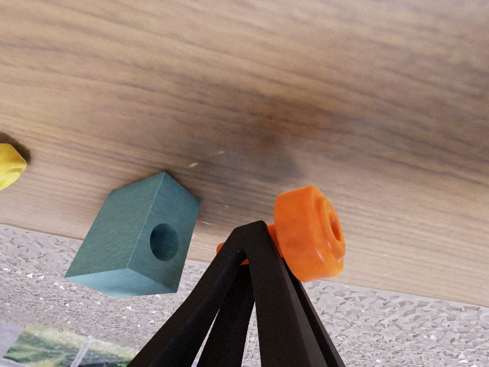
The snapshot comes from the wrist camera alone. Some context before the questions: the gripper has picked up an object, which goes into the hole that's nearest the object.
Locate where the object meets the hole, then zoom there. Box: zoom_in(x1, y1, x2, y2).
zoom_in(70, 100, 310, 340)
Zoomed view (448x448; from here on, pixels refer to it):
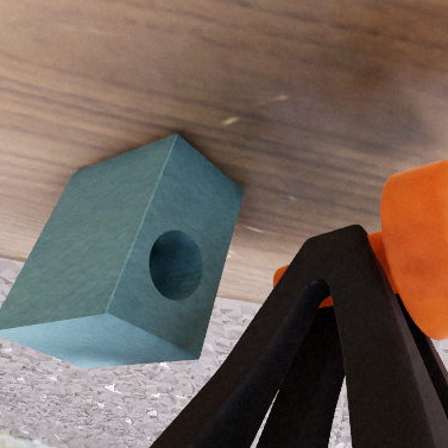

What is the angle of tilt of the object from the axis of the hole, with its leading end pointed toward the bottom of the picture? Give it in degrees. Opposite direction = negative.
4

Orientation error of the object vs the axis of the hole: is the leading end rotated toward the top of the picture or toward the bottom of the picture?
down

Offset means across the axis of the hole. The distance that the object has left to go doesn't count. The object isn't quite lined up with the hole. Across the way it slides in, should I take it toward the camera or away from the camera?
toward

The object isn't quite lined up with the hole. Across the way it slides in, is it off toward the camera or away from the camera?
away

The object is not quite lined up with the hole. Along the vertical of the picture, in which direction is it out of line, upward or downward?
Downward

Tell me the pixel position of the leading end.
[284, 287]

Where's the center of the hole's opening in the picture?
[177, 264]

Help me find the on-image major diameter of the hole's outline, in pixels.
71

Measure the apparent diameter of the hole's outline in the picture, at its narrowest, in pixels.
53

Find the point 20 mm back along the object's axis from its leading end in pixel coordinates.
[357, 269]

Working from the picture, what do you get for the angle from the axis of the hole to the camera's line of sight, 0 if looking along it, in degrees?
43

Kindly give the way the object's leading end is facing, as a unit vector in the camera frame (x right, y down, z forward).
[-0.83, 0.32, 0.46]

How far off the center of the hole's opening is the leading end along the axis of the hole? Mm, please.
31.5 mm

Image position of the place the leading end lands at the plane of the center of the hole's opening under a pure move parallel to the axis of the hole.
[188, 302]

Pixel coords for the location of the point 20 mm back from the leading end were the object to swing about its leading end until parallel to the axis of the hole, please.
[359, 275]

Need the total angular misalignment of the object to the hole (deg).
4
